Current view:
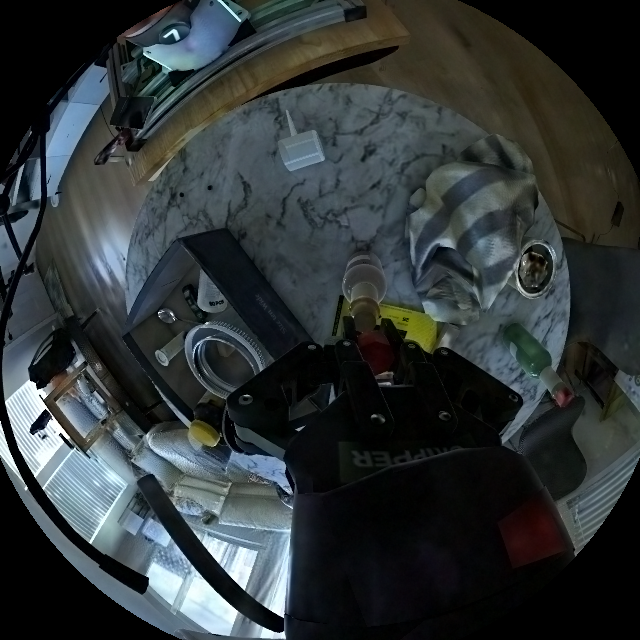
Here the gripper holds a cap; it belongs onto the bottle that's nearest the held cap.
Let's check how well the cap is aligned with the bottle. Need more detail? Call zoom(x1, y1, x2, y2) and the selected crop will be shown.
zoom(330, 290, 430, 390)
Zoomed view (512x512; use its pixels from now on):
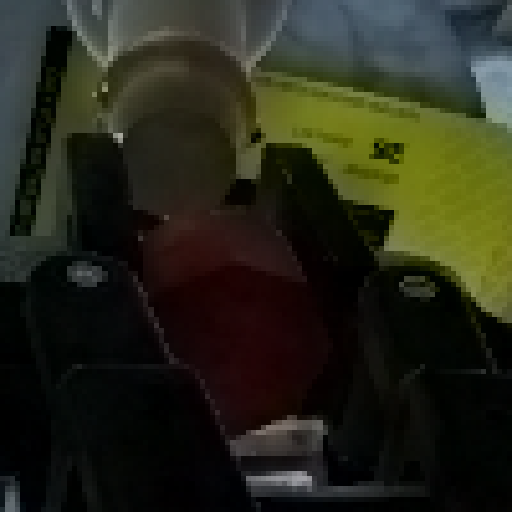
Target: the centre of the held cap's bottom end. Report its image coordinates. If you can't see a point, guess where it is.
[208, 294]
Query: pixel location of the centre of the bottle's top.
[175, 165]
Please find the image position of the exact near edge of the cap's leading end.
[208, 207]
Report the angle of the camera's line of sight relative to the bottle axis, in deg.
27°
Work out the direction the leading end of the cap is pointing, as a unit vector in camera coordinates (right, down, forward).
[0.01, -0.38, 0.92]
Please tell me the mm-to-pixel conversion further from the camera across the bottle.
6.1
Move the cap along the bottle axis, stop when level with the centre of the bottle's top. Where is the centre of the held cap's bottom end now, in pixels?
[205, 170]
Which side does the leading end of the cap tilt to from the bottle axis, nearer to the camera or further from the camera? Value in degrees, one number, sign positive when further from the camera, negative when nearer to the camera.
3
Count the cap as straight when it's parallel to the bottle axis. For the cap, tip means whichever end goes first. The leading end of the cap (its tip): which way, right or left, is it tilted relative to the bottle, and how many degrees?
Left, 9°
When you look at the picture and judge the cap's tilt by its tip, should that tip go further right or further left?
The tip should go further right.
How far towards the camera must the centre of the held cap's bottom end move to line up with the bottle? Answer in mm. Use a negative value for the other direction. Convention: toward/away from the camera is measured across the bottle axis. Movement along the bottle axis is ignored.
1
